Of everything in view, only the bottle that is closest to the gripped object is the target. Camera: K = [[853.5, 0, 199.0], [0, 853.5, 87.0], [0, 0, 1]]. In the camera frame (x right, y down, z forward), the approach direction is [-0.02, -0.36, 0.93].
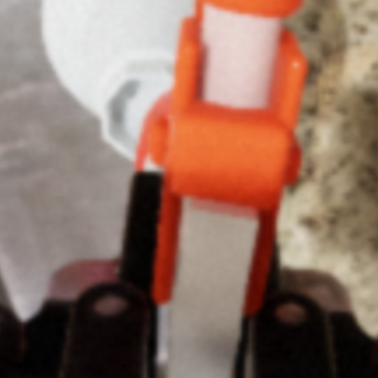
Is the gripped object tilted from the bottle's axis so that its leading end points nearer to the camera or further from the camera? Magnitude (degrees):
0 deg

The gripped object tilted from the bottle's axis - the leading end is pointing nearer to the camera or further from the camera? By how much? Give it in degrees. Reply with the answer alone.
0 deg

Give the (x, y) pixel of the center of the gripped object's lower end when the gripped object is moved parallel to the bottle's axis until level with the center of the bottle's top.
(204, 108)

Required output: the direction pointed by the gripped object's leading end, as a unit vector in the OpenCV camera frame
[0.02, -0.36, 0.93]

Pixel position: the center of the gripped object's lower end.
(206, 142)

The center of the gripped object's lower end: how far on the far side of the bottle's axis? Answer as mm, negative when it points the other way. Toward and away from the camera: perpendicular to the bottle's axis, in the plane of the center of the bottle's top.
-2.9

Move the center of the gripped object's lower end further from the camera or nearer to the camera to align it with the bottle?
Further

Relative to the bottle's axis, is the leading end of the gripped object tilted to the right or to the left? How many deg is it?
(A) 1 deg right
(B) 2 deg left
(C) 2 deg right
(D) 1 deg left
C

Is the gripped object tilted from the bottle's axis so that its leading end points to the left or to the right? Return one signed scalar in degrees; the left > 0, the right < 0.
-2

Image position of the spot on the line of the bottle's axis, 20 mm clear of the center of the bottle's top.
(146, 149)

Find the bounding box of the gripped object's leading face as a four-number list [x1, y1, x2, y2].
[139, 79, 274, 201]

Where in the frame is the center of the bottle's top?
(149, 117)
